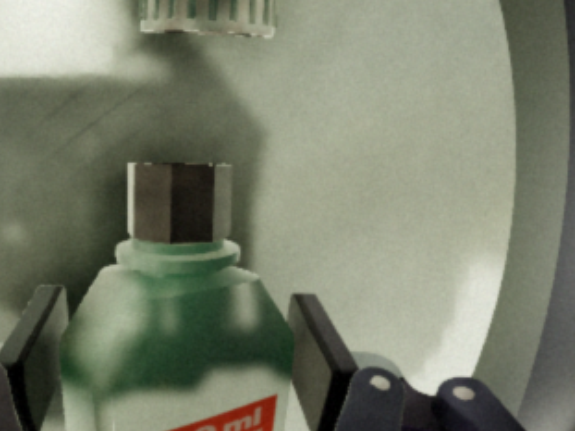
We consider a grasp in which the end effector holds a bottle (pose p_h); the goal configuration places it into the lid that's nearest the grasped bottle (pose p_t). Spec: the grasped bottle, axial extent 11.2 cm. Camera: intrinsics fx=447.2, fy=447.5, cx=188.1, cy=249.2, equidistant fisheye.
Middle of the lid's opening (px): (207, 31)
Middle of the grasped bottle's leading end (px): (179, 163)
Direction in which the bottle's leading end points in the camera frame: [0.03, -0.98, -0.20]
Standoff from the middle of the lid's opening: 31.1 mm
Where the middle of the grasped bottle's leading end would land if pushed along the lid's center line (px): (185, 30)

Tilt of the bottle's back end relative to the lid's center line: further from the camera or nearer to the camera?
Nearer

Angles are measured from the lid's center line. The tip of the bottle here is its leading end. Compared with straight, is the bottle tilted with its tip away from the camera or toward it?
It's tilted with its tip away from the camera.

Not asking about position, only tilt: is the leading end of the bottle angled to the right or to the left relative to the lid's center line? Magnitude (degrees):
Left, 1°

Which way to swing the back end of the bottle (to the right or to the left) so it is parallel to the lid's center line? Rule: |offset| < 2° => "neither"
neither
